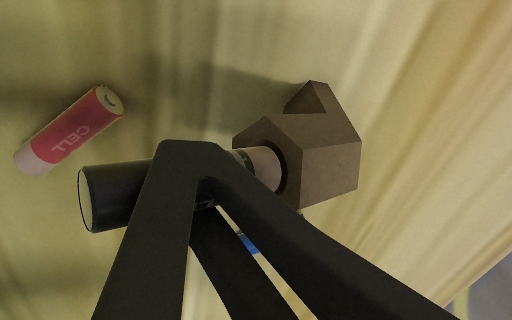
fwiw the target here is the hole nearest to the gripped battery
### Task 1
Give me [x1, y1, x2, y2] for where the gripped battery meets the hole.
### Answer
[120, 40, 400, 320]
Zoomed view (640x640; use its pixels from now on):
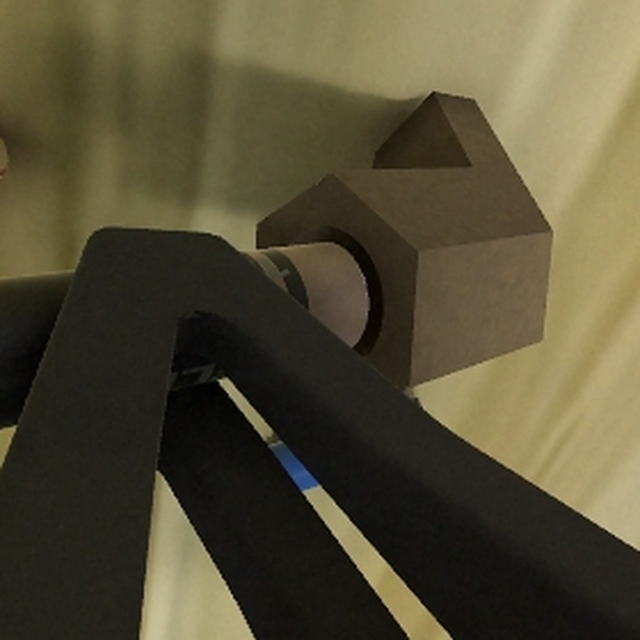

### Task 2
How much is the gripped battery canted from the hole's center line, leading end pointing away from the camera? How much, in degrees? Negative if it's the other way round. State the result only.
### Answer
-7.4

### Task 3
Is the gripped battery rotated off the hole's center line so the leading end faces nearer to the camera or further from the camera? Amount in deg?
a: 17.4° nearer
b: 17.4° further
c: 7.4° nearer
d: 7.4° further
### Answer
c

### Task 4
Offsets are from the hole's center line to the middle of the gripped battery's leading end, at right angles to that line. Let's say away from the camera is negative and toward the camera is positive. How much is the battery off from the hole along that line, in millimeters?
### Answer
+3.9 mm

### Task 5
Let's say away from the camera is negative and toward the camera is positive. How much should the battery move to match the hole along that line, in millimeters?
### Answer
-3.9 mm

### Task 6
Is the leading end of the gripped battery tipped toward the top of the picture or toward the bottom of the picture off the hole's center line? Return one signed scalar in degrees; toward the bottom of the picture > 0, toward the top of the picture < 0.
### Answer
1.1

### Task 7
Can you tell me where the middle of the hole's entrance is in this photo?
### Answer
(326, 298)

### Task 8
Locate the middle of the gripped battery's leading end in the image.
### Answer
(341, 295)

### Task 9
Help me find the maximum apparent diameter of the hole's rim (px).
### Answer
146 px

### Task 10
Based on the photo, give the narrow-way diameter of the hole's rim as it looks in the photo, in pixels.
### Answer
105 px

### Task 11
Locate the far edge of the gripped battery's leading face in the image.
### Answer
(309, 302)

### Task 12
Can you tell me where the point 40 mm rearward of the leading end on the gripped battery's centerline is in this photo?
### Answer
(34, 347)

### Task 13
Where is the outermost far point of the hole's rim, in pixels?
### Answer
(278, 307)

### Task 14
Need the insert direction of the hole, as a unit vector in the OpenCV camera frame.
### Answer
[0.70, -0.11, 0.71]

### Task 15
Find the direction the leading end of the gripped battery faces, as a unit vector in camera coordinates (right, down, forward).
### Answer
[0.79, -0.11, 0.61]

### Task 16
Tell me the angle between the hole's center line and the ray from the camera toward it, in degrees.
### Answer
44.1°

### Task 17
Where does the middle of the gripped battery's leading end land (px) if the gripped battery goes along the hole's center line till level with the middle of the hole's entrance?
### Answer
(347, 294)

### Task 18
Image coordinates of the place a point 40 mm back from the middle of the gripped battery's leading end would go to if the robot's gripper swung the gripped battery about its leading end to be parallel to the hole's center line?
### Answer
(56, 350)
